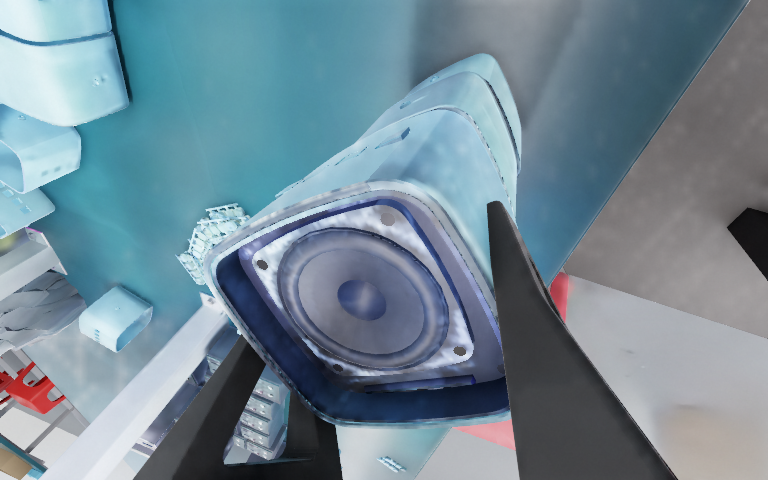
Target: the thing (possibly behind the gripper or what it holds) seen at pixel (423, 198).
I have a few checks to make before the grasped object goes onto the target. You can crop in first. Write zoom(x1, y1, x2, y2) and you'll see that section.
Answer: zoom(130, 0, 600, 470)
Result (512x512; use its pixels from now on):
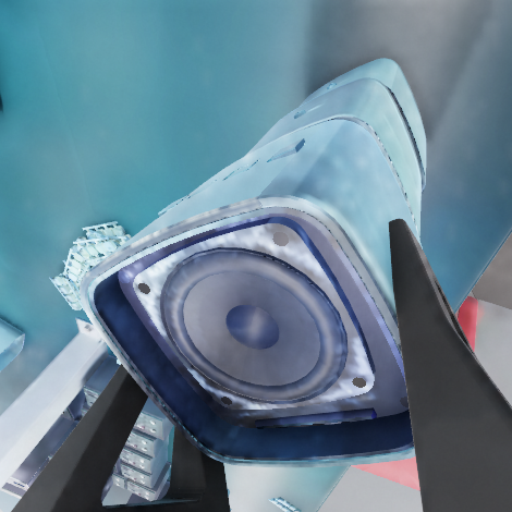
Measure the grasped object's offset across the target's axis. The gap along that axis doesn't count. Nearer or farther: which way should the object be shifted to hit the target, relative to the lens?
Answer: Farther
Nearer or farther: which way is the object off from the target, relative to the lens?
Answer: Nearer
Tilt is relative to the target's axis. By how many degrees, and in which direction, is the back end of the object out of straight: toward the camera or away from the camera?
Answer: 6°, toward the camera
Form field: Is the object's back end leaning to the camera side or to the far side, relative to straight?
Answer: The back end leans 6° to the camera side.
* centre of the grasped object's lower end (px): x=307, y=240
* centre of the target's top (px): x=320, y=216
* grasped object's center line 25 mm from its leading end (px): x=290, y=276
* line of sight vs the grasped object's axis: 31°
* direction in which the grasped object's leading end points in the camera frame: [0.29, -0.50, 0.81]
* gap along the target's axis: 31.6 mm
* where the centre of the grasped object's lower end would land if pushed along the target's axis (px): x=325, y=200
